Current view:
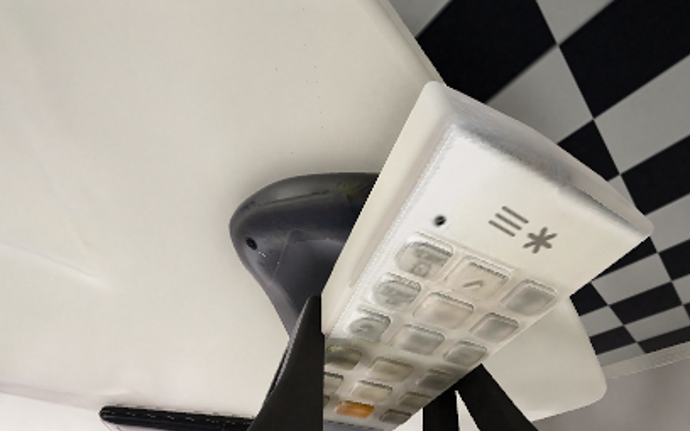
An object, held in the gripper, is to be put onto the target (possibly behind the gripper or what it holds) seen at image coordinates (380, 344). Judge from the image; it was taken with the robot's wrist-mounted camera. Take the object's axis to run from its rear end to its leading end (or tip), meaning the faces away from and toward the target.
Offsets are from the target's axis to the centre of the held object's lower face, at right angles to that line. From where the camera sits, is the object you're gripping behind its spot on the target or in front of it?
In front
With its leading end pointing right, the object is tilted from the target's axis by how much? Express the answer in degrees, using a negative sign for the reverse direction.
-1
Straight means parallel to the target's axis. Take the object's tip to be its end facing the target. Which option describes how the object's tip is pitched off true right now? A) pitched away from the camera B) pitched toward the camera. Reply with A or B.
A
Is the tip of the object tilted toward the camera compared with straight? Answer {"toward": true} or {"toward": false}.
{"toward": false}
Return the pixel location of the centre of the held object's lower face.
(379, 324)
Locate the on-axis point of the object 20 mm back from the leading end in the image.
(381, 380)
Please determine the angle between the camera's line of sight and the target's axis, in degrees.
61°
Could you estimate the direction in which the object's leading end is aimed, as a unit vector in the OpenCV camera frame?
[-0.02, -0.69, 0.73]
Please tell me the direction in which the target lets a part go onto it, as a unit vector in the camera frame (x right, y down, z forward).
[0.00, -0.74, 0.67]
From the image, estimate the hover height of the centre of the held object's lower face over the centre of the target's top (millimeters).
5.9 mm
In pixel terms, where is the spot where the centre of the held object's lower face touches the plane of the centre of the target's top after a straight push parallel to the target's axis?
(379, 309)
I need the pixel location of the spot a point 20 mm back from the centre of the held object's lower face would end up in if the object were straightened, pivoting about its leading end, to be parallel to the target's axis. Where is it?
(380, 383)
